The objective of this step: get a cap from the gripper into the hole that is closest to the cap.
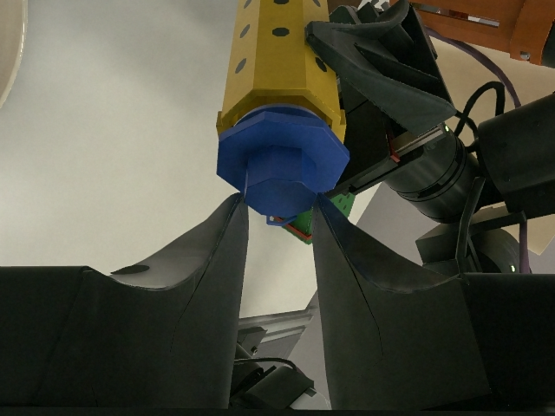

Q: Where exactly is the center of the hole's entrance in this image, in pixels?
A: (280, 136)
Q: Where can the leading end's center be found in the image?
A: (281, 136)
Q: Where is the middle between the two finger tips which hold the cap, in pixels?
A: (278, 184)
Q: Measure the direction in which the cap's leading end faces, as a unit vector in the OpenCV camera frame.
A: [0.02, -0.86, 0.52]
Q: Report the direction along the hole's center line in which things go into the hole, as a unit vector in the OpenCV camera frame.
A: [0.02, -0.81, 0.58]
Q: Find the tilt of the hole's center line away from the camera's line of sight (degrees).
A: 44
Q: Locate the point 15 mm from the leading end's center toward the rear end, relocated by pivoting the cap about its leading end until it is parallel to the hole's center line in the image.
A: (280, 165)
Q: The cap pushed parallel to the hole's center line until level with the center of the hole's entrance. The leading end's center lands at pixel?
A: (281, 127)
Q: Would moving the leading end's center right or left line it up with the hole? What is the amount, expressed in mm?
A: 0.2 mm left
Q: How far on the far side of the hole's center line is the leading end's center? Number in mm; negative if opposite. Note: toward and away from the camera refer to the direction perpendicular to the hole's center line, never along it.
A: -5.0
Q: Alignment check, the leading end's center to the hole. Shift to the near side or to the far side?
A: far side
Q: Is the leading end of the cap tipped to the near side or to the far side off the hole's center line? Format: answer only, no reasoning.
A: near side
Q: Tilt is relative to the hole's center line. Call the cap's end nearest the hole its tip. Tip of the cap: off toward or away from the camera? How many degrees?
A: Toward, 5°
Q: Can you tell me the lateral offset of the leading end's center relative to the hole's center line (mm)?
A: 5.0
